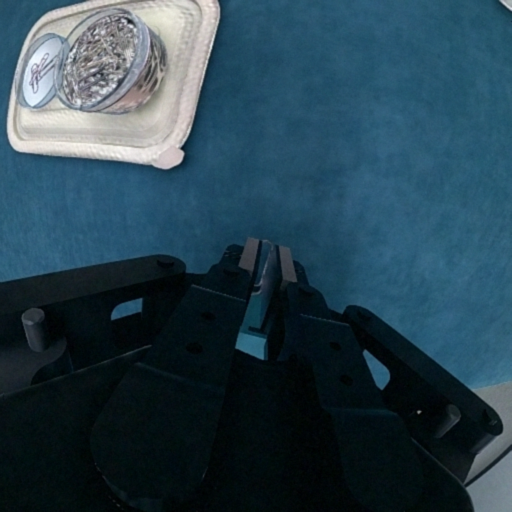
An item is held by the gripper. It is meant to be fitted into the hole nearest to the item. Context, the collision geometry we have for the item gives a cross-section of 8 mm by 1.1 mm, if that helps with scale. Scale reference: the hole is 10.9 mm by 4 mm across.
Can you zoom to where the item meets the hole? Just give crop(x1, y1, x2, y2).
crop(210, 240, 340, 370)
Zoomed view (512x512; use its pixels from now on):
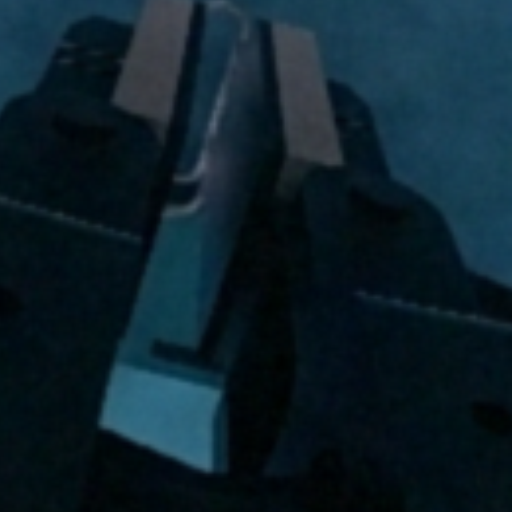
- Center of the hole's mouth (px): [189, 357]
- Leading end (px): [168, 215]
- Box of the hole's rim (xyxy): [149, 340, 228, 373]
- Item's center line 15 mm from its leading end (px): [200, 106]
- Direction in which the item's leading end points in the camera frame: [-0.26, 0.92, 0.30]
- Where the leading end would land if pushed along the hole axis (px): [129, 340]
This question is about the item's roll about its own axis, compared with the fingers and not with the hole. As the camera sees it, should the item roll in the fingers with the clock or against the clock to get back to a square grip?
with the clock
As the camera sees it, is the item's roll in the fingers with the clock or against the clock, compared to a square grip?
against the clock
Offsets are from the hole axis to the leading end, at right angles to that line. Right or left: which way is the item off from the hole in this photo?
It's off to the left.
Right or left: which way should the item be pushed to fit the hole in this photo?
It should be pushed to the right.
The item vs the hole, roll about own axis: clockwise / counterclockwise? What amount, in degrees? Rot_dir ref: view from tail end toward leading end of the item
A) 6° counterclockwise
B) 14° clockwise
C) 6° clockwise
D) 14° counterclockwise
D
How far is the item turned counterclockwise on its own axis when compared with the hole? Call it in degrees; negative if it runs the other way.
14
